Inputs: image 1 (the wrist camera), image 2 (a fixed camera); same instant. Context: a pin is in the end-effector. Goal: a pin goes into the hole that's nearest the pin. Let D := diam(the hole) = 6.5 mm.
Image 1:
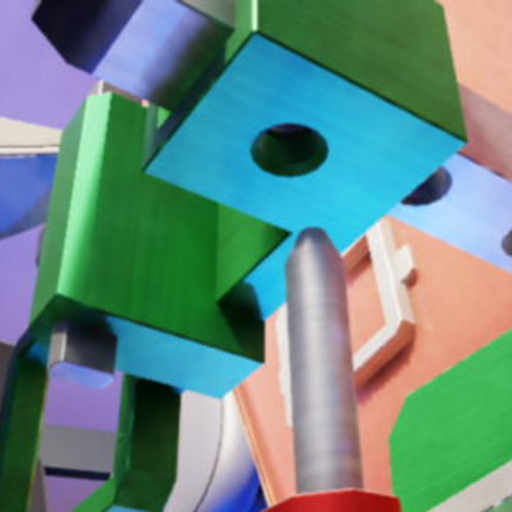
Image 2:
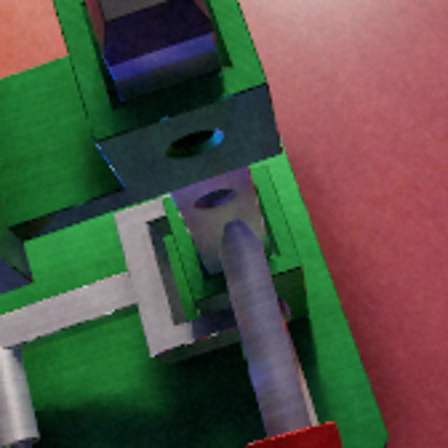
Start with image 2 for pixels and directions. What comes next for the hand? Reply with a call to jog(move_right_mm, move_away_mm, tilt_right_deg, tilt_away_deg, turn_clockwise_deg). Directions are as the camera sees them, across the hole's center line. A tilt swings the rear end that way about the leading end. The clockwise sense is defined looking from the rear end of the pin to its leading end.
jog(-1.7, -1.3, 3, -4, 0)
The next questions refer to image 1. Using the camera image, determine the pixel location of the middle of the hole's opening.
x=289, y=149
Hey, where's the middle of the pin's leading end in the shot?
x=312, y=232
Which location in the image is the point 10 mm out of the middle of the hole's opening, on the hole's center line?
x=291, y=219
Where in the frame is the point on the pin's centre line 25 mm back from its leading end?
x=328, y=467
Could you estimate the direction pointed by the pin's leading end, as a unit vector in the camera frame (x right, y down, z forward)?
[-0.08, -0.85, 0.52]
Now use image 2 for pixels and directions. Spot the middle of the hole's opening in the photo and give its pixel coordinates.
x=193, y=143
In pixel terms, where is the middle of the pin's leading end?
x=233, y=221
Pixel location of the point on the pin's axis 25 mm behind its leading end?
x=282, y=403
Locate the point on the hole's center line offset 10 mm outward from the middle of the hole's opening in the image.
x=215, y=208
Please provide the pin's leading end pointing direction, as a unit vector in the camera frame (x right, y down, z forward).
[-0.24, -0.92, 0.30]
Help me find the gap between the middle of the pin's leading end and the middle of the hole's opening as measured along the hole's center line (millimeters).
12.3 mm
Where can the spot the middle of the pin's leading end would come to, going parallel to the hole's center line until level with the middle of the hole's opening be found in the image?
x=206, y=142
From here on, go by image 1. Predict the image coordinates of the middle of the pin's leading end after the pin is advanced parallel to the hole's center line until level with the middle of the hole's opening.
x=308, y=145
